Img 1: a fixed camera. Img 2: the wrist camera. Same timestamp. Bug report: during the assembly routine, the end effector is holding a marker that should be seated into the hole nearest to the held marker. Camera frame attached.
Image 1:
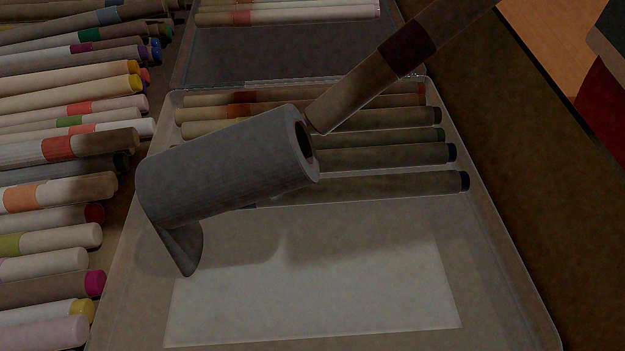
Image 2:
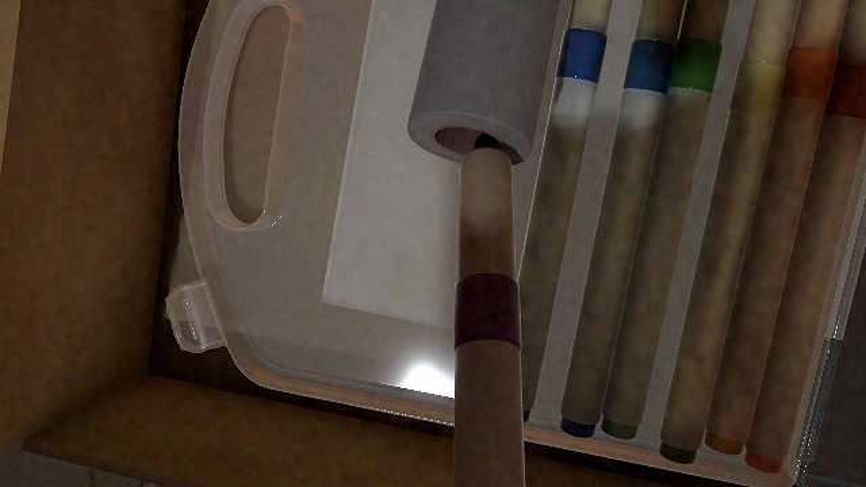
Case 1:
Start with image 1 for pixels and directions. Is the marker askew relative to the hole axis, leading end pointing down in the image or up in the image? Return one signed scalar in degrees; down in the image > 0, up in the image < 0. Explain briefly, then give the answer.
Leading end at (313, 124)
30 mm back along its center line: (399, 55)
If it were straight, that would be at (415, 87)
The difference has a component of 35.5 px up in the image
At about 3.76 px/mm, that's 35.5 / 3.76 = 9.4 mm
Its back end leans asin(9.4 / 30) = 18° that way, so its leading end points down in the image
Final answer: 18

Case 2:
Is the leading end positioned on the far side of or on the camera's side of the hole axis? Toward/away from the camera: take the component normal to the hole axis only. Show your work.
Image 1: leading end at (313, 124), hole at (304, 143)
Image 2: leading end at (485, 160), hole at (468, 142)
Let g be the gap along the axis, d the offset away from image 1's camera, and s the offset downward in image 1
s ≈ -4.3 mm
In image 1 it looks 4.2 mm out along the axis: 0.97 g + 0.23 d = 4.2
In image 2 it looks 3.8 mm across the axis (right is positive): 0.82 d - 0.58 s = 3.8
Solving: g = 4.0 mm, d = 1.6 mm
Final answer: far side

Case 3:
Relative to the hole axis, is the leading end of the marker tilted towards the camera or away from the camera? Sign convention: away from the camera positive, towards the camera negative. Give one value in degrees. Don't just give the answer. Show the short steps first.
If it were straight, the marker would be seen about 79° from end-on
It's seen about 78° from end-on
Its back end leans 79 - 78 = 1° towards the camera, so its leading end points away from the camera
Final answer: 1
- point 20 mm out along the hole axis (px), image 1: (370, 119)
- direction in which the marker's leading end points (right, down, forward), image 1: [-0.77, 0.58, 0.28]
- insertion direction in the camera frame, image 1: [-0.92, 0.30, 0.24]
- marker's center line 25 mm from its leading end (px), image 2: (486, 280)
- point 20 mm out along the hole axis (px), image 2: (447, 241)
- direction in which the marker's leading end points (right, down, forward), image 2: [0.03, -0.87, 0.50]
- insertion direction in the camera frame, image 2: [0.20, -0.95, 0.24]
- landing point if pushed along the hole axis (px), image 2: (489, 141)
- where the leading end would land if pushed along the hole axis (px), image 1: (300, 128)
